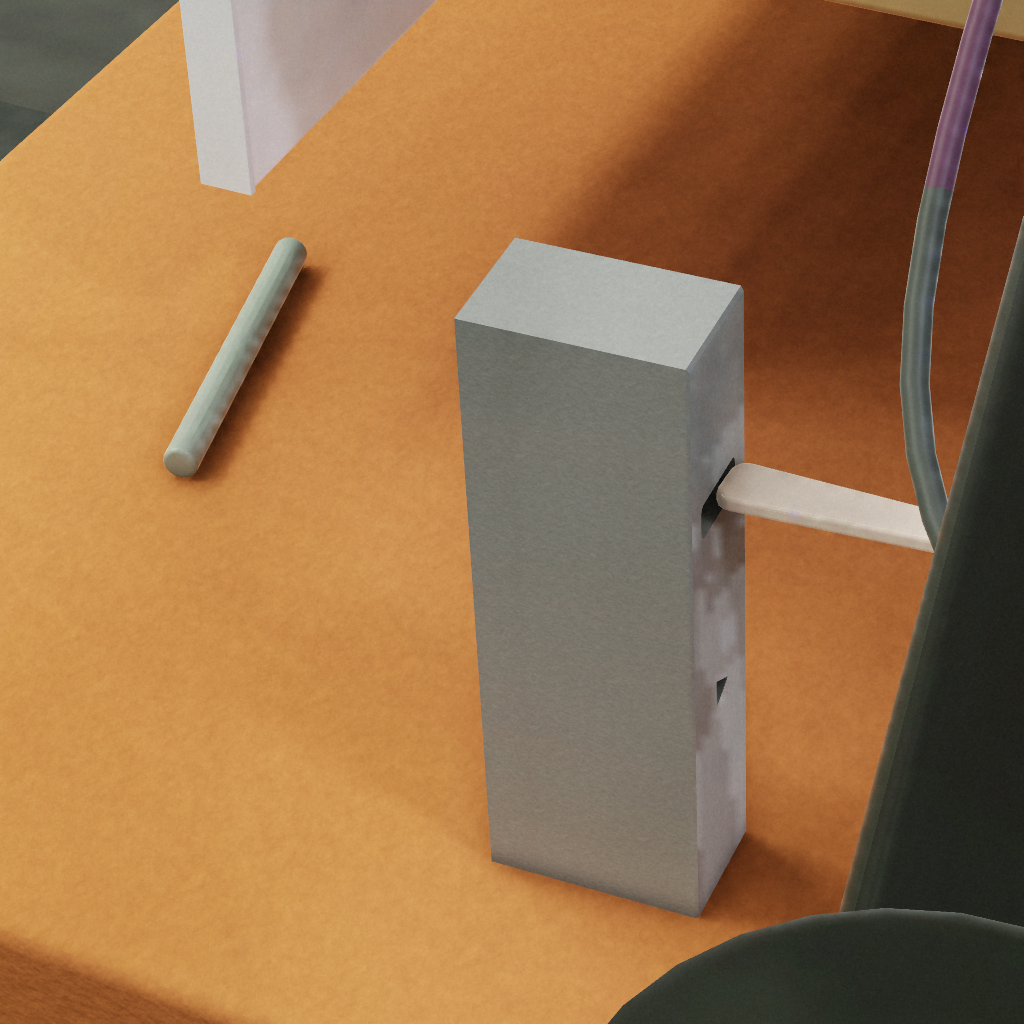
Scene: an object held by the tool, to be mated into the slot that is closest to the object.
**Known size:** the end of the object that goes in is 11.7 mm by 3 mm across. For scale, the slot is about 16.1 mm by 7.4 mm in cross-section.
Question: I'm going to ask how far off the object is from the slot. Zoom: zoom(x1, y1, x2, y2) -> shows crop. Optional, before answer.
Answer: zoom(680, 350, 1020, 690)
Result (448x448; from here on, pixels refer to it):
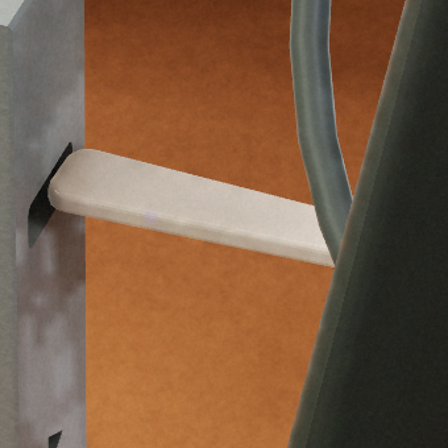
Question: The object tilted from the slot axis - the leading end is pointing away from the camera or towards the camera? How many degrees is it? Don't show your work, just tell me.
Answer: 1.4 degrees away
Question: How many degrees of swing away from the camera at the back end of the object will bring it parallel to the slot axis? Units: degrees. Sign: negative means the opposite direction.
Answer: 1.4
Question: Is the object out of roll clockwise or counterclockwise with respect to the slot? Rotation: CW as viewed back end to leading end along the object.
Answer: Clockwise
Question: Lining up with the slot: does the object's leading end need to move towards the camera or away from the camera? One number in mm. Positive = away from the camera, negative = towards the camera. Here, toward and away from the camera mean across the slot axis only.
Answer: -0.9
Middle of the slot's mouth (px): x=50, y=195
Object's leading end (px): x=58, y=175
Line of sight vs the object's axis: 72.0 degrees
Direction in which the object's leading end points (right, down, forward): [-0.91, -0.22, 0.36]
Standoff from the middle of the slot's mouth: 0.1 mm
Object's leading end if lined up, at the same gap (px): x=51, y=195
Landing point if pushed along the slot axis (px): x=57, y=175
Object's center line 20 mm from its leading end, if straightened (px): x=201, y=209
